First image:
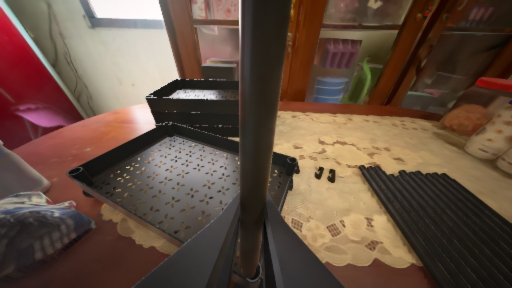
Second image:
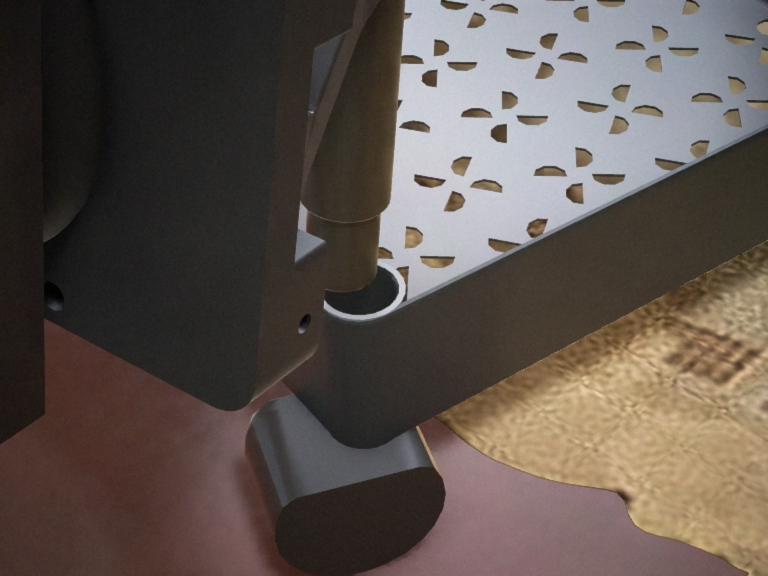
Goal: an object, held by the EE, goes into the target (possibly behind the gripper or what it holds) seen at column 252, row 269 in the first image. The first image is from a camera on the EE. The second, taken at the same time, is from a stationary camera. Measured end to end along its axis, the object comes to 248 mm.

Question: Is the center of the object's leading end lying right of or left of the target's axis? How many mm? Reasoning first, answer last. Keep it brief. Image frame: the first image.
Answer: Bottom at [248, 269], target at [252, 269]
Gap along the axis ≈ 3.2 mm
Pushed straight in, it lands at [248, 270]
Its miss has a component of 4.1 px left
Scale that way ≈ 1.08 px/mm
Offset = 4.1 / 1.08 = 3.8 mm
So: Left, 3.8 mm
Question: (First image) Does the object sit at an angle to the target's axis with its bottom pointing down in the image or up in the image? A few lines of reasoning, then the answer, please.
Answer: Bottom at [248, 269]
50 mm back along its center line: [250, 238]
If it were straight, that would be at [248, 246]
The difference has a component of 7.7 px up in the image
At about 1.49 px/mm, that's 7.7 / 1.49 = 5.2 mm
Its upper end leans asin(5.2 / 50) = 6° that way, so its bottom points down in the image
So: Down
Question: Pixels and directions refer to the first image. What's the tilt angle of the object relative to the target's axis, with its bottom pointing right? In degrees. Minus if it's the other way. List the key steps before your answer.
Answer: Bottom at [248, 269]
50 mm back along its center line: [250, 238]
If it were straight, that would be at [248, 246]
The difference has a component of 1.4 px right
At about 1.35 px/mm, that's 1.4 / 1.35 = 1.0 mm
Its upper end leans asin(1.0 / 50) = 1° that way, so its bottom points left
So: -1
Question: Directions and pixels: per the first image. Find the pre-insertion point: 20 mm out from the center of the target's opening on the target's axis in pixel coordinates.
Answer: [252, 261]
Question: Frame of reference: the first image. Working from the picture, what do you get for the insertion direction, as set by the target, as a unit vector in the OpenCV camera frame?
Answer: [-0.03, 0.81, 0.58]
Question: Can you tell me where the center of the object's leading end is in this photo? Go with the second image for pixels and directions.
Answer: [340, 271]
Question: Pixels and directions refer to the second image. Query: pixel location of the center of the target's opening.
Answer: [360, 288]
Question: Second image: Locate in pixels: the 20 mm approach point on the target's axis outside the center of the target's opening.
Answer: [357, 206]
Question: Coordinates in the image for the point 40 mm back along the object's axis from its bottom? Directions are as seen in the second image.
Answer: [350, 88]
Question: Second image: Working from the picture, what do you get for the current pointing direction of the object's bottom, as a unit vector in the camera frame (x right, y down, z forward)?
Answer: [-0.06, 0.79, 0.61]
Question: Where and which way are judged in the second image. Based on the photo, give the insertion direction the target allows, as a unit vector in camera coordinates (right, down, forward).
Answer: [0.01, 0.74, 0.67]
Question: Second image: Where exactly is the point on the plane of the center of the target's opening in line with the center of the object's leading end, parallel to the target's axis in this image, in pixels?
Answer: [341, 284]
